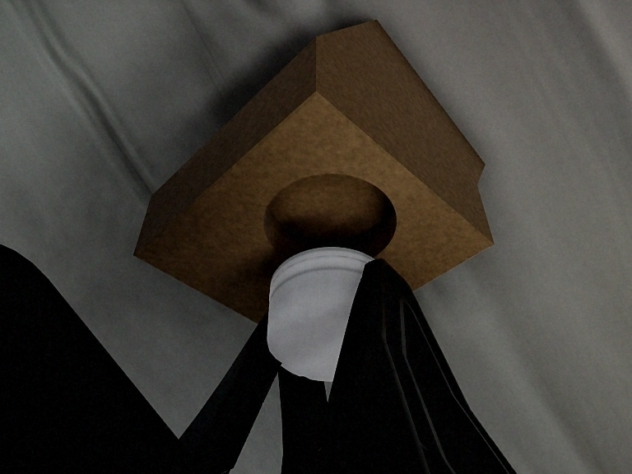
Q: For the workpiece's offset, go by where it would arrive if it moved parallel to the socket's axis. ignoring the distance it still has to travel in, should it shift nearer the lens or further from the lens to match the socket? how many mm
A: nearer the lens, 11.7 mm

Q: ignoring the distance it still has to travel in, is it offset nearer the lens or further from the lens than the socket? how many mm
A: further from the lens, 11.7 mm
